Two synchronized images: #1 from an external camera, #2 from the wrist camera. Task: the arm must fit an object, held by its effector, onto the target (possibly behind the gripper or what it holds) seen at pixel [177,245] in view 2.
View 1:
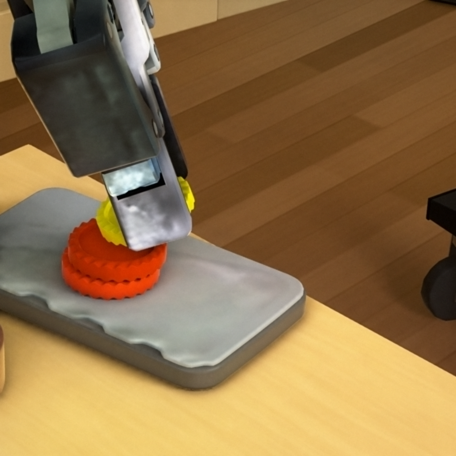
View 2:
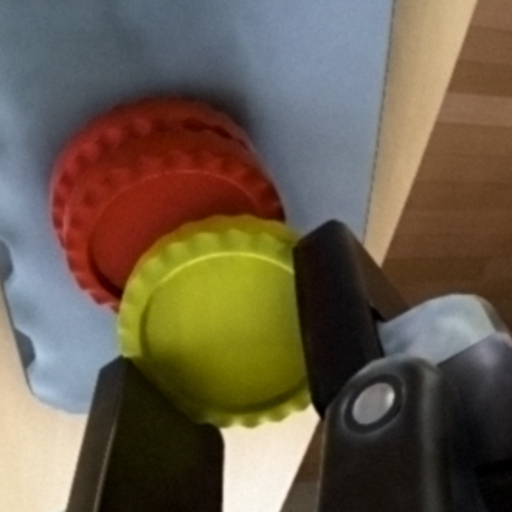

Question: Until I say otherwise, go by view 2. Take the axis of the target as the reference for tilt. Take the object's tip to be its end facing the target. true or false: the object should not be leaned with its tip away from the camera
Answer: true
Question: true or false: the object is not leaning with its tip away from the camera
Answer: false
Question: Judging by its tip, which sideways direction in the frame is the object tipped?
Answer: Right
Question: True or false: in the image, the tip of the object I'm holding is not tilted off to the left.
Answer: True
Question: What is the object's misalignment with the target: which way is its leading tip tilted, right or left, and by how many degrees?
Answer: Right, 10 degrees
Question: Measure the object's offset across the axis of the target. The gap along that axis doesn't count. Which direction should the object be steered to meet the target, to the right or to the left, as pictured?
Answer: It should be steered to the left.
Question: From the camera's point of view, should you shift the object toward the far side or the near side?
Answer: The near side
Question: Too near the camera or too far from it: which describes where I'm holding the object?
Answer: Too far from it.
